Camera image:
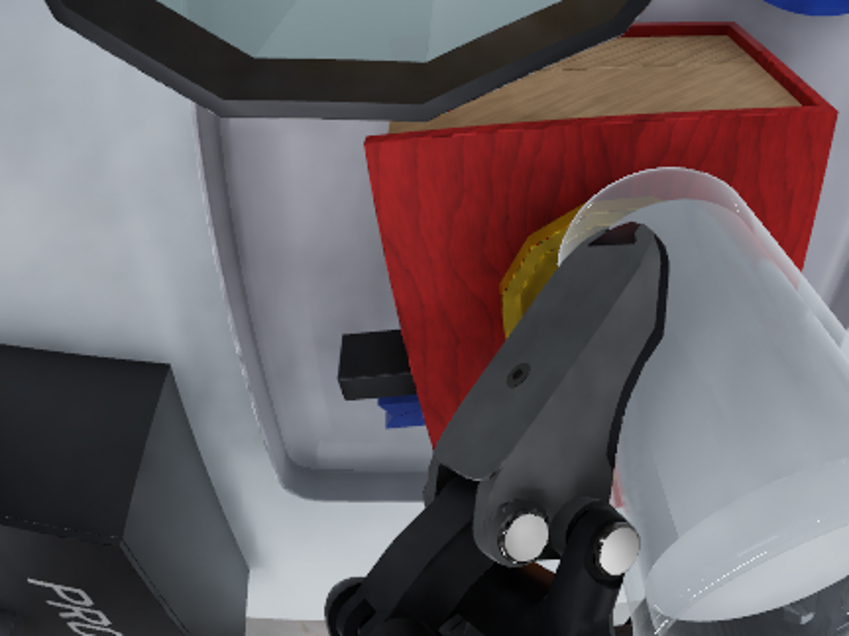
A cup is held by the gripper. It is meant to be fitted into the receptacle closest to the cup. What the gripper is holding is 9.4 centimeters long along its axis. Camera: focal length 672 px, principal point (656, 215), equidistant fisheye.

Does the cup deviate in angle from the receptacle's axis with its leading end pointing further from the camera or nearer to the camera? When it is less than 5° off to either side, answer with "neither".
neither

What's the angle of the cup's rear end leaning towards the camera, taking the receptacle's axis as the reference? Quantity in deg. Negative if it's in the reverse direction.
+1

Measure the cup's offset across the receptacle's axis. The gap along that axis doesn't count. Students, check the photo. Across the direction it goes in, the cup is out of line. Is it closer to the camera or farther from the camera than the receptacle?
Closer

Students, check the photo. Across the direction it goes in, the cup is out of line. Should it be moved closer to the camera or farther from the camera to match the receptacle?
Farther

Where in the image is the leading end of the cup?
(655, 250)

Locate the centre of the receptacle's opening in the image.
(619, 306)

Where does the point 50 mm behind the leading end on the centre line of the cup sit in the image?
(725, 402)

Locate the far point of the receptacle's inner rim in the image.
(646, 368)

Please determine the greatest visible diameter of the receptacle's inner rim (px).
203 px

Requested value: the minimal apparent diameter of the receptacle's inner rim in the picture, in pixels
147 px

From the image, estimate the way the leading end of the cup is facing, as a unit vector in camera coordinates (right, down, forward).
[-0.26, -0.53, 0.80]

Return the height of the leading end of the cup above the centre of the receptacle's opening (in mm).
5.8 mm

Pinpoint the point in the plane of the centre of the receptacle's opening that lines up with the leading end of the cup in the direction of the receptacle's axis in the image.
(649, 237)
